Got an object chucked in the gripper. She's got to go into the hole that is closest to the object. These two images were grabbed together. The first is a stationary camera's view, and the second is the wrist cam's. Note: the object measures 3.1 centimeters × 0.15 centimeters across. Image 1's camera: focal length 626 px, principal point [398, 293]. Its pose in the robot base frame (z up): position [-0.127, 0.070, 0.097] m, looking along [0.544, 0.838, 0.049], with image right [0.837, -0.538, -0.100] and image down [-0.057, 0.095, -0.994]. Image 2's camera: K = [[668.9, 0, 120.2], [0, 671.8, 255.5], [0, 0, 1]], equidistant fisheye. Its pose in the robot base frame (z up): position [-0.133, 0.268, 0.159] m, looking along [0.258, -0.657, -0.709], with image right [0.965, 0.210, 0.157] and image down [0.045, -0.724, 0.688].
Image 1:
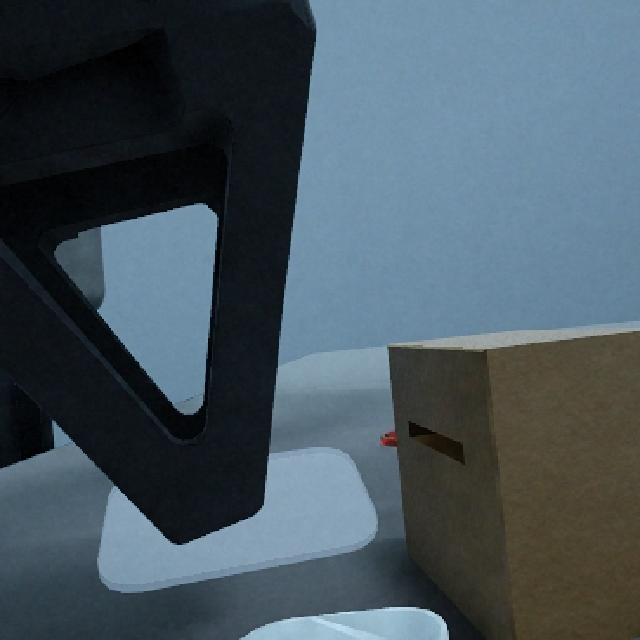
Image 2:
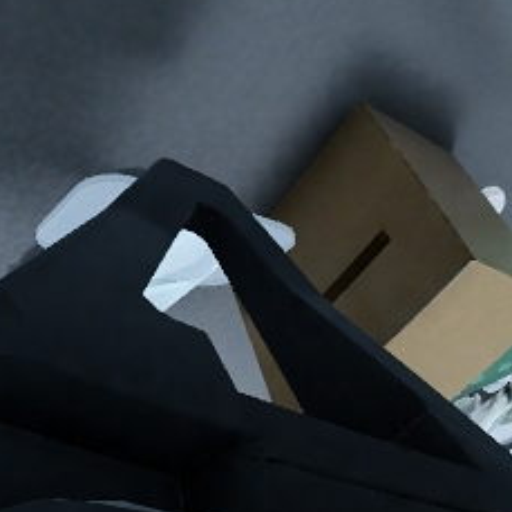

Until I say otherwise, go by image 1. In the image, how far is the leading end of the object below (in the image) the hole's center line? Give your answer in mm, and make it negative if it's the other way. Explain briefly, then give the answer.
Leading end at [364, 488], hole at [433, 440]
Gap along the axis ≈ 16.9 mm
Pushed straight in, it lands at [443, 474]
Its miss has a component of 35.4 px toward the bottom of the picture
Scale that way ≈ 4.95 px/mm
Offset = 35.4 / 4.95 = 7.2 mm
Final answer: 7.2

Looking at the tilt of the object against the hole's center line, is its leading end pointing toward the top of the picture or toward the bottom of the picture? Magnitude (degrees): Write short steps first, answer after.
Leading end at [364, 488]
30 mm back along its center line: [205, 514]
If it were straight, that would be at [205, 516]
The difference has a component of 3.0 px toward the top of the picture
At about 5.73 px/mm, that's 3.0 / 5.73 = 0.5 mm
Its tail end leans asin(0.5 / 30) = 1° that way, so its leading end points toward the bottom of the picture
Final answer: Down, 1 deg

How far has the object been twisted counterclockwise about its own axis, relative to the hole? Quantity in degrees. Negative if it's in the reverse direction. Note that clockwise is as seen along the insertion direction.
-23

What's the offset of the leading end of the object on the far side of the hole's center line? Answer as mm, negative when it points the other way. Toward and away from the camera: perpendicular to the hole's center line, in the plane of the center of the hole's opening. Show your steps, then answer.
Image 1: leading end at [364, 488], hole at [433, 440]
Image 2: leading end at [259, 263], hole at [338, 287]
Let g be the gap along the axis, d the offset away from image 1's camera, and s the offset downward in image 1
s ≈ 7.2 mm
In image 1 it looks 15.0 mm out along the axis: 0.95 g + 0.32 d - 0.01 s = 15.0
In image 2 it looks 0.1 mm across the axis (down is positive): -0.93 d - 0.38 s = 0.1
Solving: g = 16.9 mm, d = -3.0 mm
Final answer: -3.0

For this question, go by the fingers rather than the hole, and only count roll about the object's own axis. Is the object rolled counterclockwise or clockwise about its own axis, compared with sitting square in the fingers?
Clockwise
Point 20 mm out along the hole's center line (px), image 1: [341, 455]
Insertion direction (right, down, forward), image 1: [0.95, -0.08, 0.30]
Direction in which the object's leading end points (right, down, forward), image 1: [0.95, -0.06, 0.31]
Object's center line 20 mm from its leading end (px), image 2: [182, 242]
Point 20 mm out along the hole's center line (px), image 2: [270, 266]
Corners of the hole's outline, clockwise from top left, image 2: [383, 227], [391, 240], [295, 341], [290, 328]
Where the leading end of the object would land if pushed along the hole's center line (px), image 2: [315, 280]
